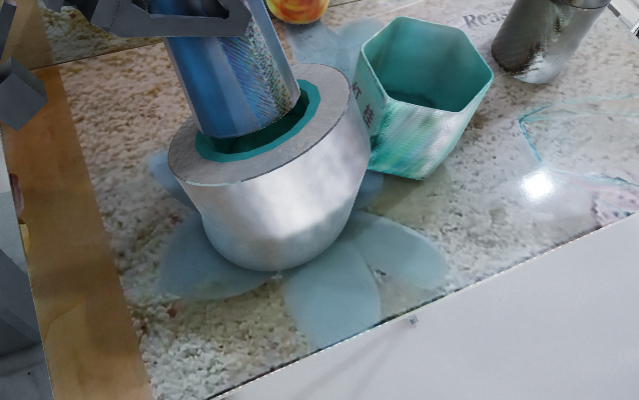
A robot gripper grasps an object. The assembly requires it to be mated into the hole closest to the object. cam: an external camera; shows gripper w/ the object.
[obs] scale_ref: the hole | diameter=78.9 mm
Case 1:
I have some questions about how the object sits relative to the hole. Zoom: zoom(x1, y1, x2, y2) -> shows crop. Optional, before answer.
zoom(100, 0, 350, 250)
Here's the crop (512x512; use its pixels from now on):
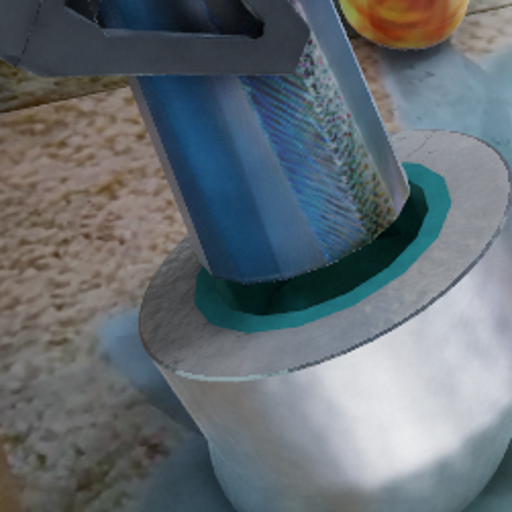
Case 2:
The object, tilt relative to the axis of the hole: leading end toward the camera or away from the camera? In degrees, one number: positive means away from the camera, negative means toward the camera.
-1
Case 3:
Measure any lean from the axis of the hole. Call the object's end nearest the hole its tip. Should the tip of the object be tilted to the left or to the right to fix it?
The tip should be tilted to the right.
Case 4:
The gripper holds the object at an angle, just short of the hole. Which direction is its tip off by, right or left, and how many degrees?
Left, 4 degrees
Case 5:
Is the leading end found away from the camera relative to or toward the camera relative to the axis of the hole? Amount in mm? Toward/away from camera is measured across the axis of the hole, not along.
10 mm away
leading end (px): (304, 220)
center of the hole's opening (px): (320, 240)
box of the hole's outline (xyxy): [216, 173, 426, 316]
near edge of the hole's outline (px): (347, 293)
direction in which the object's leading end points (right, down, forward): [0.27, 0.74, 0.61]
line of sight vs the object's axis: 65°
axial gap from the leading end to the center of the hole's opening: 4 mm
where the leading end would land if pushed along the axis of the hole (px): (309, 229)
